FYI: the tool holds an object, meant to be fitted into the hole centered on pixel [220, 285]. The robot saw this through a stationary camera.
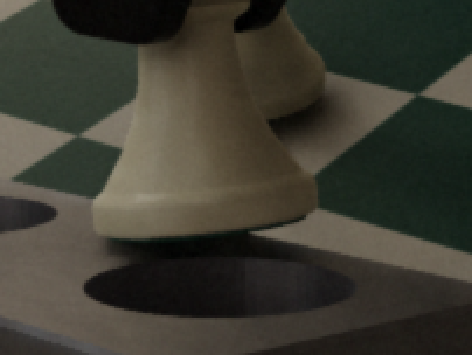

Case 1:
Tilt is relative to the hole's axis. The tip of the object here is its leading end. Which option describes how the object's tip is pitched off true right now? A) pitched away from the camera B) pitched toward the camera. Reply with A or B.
B
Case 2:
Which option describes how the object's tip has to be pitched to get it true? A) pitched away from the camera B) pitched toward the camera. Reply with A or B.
A
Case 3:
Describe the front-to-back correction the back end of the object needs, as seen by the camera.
Leaning toward the camera
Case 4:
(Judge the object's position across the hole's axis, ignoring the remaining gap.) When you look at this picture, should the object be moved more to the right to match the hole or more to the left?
right
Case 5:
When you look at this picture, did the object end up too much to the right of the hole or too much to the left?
left
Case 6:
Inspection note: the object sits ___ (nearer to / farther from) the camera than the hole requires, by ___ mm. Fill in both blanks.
Farther from, 16.8 mm
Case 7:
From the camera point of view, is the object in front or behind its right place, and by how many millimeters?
Behind, 16.8 mm
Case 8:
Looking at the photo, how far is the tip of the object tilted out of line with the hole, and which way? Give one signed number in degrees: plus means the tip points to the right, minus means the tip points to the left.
6°
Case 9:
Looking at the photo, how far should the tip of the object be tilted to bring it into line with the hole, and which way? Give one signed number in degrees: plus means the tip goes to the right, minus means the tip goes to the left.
-6°
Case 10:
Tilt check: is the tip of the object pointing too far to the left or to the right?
right
